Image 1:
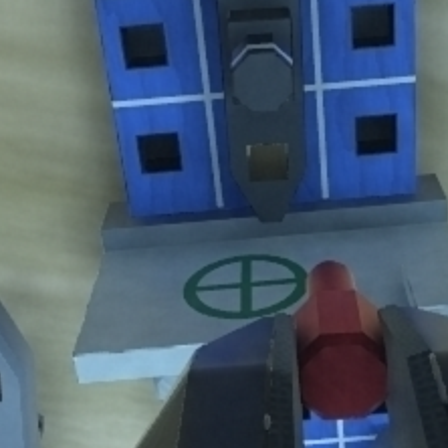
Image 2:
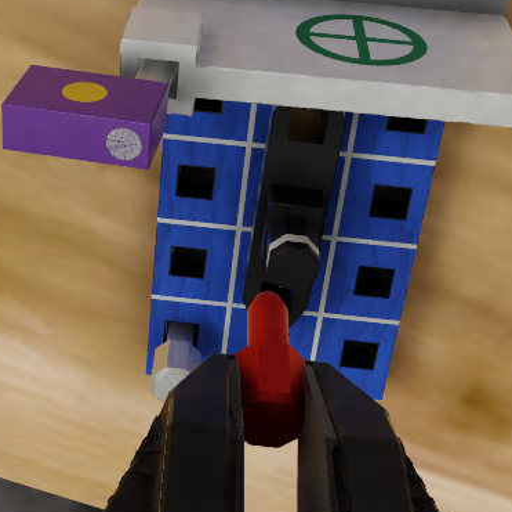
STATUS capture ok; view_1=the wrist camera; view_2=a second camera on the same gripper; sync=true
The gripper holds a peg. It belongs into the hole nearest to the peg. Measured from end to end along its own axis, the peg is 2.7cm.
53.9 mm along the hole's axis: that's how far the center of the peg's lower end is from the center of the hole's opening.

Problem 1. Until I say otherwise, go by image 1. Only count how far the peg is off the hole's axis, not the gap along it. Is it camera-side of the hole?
Yes.
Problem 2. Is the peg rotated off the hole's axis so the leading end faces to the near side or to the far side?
Far side
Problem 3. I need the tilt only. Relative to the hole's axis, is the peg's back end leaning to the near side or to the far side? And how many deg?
Near side, 4°
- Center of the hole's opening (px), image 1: (267, 162)
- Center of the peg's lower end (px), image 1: (328, 273)
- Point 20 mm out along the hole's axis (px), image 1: (270, 206)
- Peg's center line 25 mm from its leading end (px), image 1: (342, 372)
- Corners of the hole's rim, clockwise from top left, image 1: (246, 145), (286, 142), (288, 179), (249, 182)
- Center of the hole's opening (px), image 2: (307, 126)
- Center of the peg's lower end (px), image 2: (267, 299)
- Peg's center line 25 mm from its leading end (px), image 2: (268, 414)
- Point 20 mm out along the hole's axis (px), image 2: (311, 174)
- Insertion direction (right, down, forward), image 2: [0.08, -0.49, 0.87]
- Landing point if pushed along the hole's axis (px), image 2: (267, 144)
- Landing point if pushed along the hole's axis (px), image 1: (306, 134)
